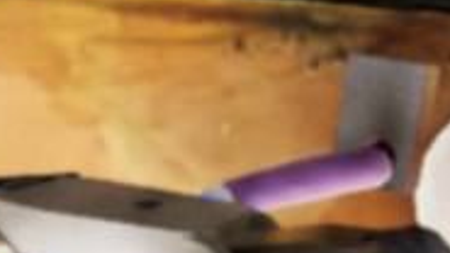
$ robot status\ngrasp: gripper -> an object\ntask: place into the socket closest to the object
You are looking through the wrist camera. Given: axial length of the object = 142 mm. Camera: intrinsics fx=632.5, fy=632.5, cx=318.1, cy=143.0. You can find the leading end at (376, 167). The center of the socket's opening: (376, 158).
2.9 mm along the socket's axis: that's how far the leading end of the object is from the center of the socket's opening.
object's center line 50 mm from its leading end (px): (267, 186)
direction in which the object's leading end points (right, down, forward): [0.67, -0.08, 0.73]
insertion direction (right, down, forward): [0.33, -0.05, 0.94]

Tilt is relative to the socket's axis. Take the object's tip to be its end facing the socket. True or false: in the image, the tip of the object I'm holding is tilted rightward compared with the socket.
True

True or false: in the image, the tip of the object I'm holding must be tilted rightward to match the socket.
False

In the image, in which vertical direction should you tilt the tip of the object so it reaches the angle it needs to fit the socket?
Down

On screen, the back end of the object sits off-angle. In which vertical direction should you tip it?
Up

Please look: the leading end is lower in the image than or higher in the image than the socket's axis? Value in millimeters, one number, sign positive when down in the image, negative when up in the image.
2.7

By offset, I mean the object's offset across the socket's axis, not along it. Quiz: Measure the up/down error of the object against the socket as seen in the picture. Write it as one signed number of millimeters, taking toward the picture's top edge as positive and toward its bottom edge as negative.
-2.7 mm
